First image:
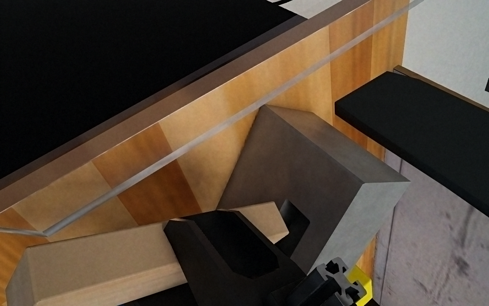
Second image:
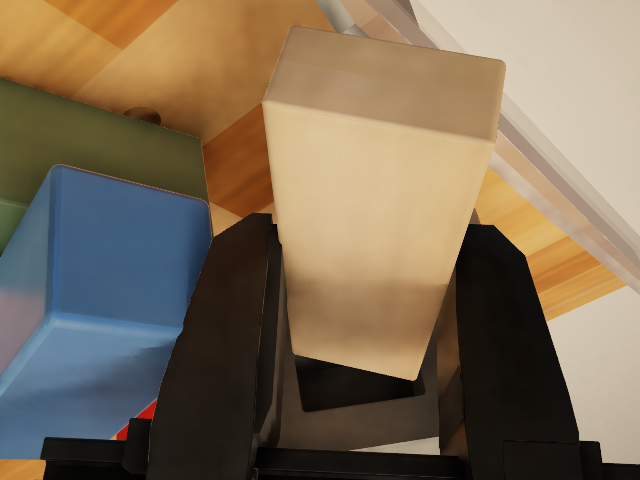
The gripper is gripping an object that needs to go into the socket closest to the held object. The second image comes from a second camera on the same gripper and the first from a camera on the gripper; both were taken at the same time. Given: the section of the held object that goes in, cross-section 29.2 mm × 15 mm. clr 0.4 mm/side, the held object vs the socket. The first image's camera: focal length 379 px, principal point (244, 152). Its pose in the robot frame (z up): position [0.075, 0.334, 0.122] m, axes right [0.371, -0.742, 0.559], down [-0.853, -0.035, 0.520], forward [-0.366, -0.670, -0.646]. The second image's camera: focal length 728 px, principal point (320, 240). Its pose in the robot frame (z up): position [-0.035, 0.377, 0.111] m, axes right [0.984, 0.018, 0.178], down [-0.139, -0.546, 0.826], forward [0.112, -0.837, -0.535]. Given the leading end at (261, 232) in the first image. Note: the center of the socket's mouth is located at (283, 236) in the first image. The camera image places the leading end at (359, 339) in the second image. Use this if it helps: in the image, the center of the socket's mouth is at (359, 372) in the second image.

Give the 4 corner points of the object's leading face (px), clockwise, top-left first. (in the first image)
(235, 232), (274, 200), (290, 232), (248, 262)

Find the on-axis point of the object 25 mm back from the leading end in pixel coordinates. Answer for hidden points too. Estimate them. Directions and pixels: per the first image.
(214, 242)

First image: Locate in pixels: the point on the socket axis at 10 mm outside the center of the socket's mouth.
(266, 239)

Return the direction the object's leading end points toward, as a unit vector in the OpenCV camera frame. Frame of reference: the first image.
[0.73, 0.00, 0.68]

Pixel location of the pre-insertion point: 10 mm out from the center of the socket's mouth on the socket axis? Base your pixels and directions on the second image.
(361, 355)

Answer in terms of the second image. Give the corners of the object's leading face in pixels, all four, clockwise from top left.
(306, 299), (426, 325), (416, 382), (291, 354)

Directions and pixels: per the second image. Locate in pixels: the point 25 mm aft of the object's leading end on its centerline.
(365, 291)

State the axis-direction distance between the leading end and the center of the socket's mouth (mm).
10 mm

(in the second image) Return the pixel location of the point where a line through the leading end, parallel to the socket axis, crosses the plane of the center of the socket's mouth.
(356, 357)

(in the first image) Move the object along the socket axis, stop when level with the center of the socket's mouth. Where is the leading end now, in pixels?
(277, 230)

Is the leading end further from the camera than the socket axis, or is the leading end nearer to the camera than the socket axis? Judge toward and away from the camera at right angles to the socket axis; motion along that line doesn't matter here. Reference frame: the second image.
further

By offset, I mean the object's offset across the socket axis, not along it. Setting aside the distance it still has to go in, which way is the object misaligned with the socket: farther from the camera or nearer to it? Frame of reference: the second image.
Farther

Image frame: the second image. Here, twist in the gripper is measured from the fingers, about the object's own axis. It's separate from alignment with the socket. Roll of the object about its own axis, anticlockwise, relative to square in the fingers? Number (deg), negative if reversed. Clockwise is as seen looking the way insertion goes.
-11

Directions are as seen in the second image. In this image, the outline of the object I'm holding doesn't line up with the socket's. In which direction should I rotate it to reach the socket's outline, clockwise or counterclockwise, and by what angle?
Counterclockwise, 23°.

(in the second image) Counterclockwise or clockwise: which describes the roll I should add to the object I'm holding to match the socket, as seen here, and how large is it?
Counterclockwise, 23°.

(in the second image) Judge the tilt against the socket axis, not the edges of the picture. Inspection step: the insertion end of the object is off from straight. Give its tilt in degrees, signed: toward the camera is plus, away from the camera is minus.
-2°

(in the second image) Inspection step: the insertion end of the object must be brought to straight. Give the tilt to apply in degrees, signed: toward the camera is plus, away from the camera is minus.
2°

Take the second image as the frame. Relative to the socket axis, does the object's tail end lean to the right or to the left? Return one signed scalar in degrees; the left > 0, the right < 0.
1

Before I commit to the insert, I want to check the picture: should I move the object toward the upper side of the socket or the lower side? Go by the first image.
Move it toward the lower side in the picture.

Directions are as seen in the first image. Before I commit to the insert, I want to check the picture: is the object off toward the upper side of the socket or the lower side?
It's off toward the upper side in the picture.
